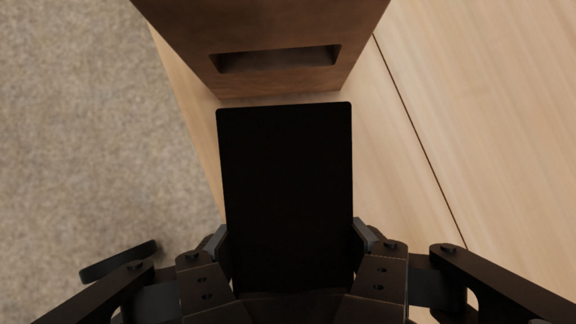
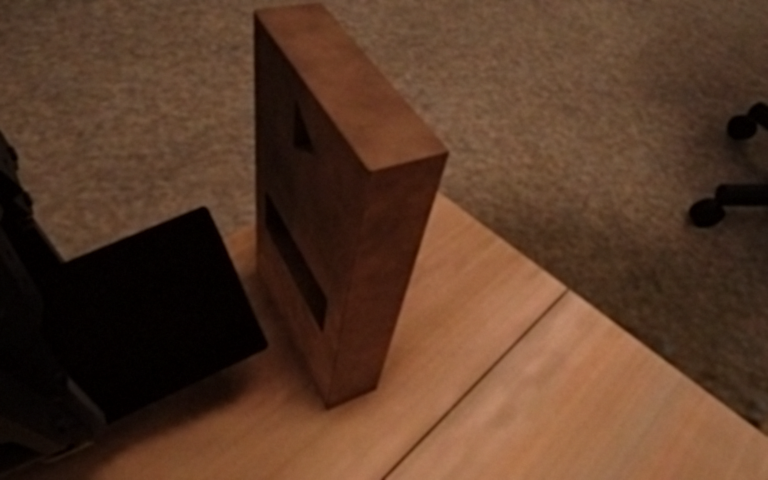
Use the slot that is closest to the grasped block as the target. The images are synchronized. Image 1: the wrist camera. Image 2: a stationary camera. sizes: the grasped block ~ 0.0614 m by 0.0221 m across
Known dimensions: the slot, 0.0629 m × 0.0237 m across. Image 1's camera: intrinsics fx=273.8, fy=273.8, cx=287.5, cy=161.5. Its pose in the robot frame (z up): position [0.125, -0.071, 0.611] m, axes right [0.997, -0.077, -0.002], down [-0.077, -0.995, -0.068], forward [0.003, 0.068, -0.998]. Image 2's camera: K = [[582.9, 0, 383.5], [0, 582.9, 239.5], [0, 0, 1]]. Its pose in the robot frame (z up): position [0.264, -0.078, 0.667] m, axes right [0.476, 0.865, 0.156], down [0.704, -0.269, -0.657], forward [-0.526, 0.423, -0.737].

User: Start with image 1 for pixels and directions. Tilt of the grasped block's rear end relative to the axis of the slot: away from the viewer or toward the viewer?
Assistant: Away

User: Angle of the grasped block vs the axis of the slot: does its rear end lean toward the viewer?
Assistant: No

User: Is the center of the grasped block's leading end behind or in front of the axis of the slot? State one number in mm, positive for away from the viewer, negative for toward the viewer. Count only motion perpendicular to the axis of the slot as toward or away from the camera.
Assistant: -5

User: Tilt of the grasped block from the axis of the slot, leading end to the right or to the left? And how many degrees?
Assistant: Right, 1°
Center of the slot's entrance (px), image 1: (276, 60)
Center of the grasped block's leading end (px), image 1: (283, 105)
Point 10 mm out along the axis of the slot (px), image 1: (277, 79)
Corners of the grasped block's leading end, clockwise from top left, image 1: (214, 108), (352, 100), (342, 102), (224, 109)
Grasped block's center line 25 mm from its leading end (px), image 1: (286, 156)
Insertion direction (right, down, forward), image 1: [-0.08, -0.99, 0.07]
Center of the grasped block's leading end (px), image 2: (236, 273)
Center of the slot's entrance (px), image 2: (293, 259)
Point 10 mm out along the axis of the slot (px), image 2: (270, 266)
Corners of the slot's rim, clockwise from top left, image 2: (265, 189), (327, 300), (322, 334), (265, 226)
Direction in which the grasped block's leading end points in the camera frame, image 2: [0.89, -0.40, 0.22]
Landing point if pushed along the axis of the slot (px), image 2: (295, 255)
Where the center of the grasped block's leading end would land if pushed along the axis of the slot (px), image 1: (279, 55)
